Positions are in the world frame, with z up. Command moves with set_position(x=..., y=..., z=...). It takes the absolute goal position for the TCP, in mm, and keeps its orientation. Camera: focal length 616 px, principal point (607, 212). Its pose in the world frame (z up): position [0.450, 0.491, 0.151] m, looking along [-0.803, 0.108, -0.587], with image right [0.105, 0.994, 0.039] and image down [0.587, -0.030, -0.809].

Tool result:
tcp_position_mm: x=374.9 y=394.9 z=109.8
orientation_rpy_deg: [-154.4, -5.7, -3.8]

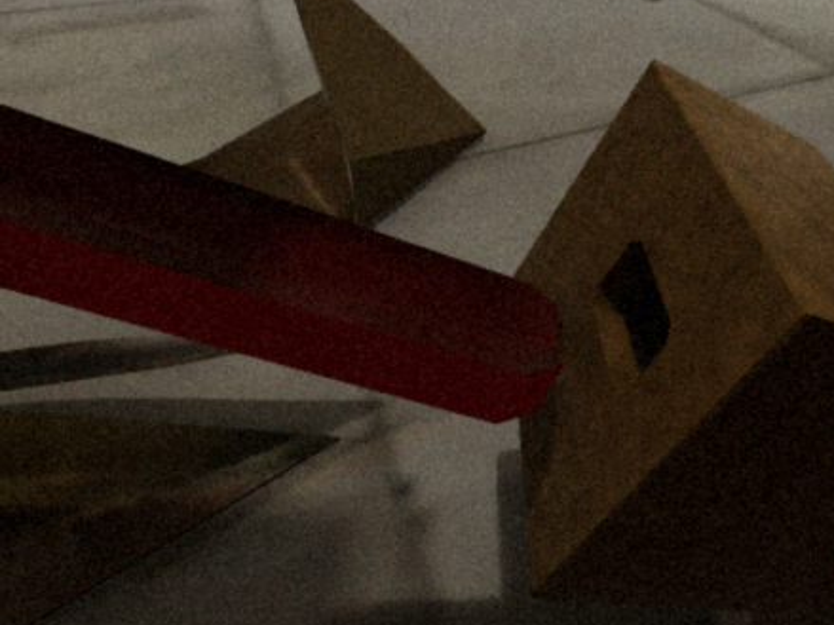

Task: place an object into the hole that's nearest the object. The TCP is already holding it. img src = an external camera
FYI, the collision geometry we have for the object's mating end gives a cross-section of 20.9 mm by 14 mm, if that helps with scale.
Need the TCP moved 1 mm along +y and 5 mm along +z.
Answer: set_position(x=374.9, y=395.9, z=114.8)
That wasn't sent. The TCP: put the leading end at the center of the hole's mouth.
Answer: set_position(x=374.4, y=406.6, z=119.3)
